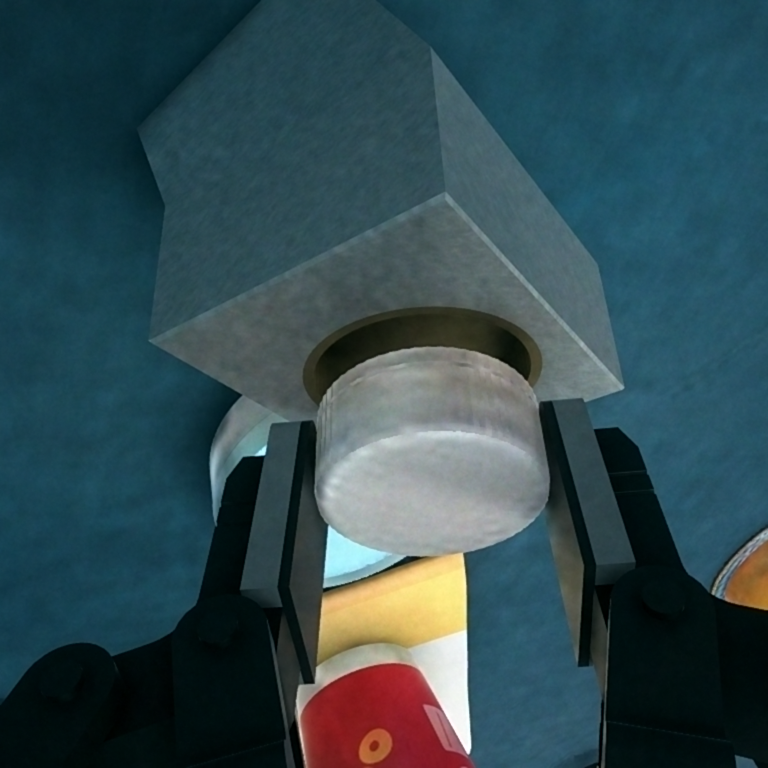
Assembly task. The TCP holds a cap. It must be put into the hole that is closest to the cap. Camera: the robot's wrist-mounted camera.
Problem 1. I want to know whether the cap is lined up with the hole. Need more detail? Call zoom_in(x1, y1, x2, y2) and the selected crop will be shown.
zoom_in(250, 220, 610, 580)
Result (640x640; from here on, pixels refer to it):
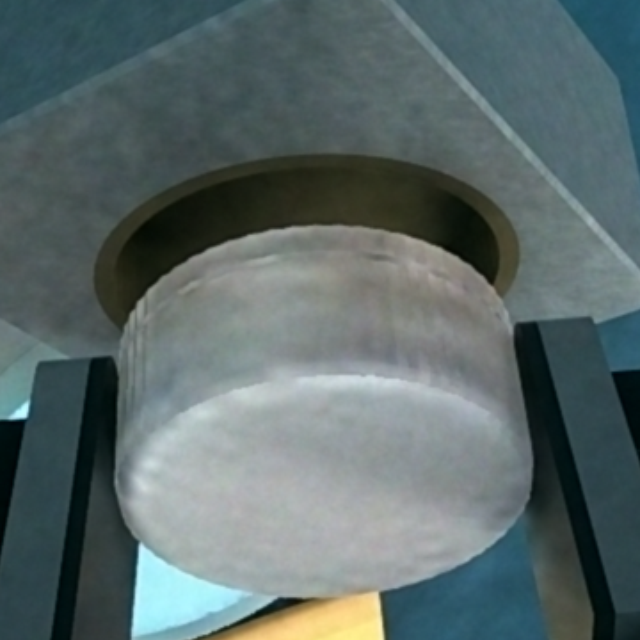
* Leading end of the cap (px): (315, 355)
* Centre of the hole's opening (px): (306, 279)
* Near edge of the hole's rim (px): (297, 167)
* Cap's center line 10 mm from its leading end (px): (320, 439)
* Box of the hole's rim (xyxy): [113, 167, 500, 369]
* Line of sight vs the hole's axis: 59°
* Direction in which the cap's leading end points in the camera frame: [-0.02, -0.77, 0.64]
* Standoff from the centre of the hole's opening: 10.2 mm
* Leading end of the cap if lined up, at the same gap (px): (312, 366)
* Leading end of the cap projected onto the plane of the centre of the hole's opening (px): (308, 267)
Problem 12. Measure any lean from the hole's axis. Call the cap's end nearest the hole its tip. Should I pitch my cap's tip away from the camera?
No.
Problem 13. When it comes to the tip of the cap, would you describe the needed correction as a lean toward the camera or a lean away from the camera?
Toward
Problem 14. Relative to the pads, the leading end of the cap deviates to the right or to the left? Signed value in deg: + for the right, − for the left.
0
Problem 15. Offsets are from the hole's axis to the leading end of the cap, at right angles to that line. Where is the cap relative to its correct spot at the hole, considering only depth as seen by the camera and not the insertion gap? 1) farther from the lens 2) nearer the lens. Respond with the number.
2
